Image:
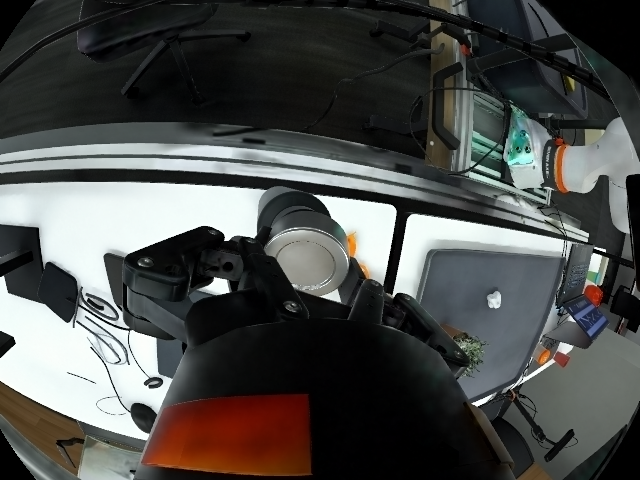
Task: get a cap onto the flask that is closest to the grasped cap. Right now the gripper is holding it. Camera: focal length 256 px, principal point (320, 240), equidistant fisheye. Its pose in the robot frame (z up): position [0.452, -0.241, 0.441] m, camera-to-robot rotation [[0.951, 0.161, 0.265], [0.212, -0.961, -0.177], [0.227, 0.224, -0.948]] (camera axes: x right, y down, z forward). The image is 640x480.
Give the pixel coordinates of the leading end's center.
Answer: (307, 247)
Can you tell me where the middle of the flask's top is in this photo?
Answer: (302, 240)
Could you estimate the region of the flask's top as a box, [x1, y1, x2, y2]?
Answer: [271, 208, 333, 270]
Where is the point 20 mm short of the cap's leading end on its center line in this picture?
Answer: (305, 265)
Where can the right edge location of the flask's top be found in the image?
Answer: (333, 238)
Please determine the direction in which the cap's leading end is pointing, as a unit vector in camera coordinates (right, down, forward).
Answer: [0.04, -0.54, 0.84]
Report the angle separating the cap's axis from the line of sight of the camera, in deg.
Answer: 35.0 deg
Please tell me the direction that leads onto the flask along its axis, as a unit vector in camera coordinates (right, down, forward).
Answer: [-0.23, -0.22, 0.95]
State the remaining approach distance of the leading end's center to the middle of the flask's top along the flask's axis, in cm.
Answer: Can't tell exactly at this size: roughly 0.80 to 2.90 cm. A closer look would settle it.
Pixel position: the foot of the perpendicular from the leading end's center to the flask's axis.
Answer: (307, 247)
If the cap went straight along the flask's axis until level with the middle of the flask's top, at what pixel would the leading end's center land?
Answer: (302, 239)
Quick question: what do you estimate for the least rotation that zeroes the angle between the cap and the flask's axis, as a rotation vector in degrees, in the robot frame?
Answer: [-23, 10, 0]
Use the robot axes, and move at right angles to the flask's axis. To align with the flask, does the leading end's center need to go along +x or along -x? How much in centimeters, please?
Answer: +x, 0.02 cm
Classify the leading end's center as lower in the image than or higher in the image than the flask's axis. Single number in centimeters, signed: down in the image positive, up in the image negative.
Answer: -0.03
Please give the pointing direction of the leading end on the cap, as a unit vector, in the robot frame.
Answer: [0.18, 0.38, -0.91]
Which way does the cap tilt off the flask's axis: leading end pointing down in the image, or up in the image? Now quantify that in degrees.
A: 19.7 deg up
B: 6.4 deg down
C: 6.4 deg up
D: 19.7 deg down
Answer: A
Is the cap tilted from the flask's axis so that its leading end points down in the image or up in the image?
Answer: up
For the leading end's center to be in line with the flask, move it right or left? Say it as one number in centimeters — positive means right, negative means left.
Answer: 0.02
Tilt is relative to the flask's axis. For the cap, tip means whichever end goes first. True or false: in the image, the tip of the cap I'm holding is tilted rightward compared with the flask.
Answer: True
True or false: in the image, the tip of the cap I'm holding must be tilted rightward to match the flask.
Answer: False
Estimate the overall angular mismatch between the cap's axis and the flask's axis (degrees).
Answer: 25.0 deg
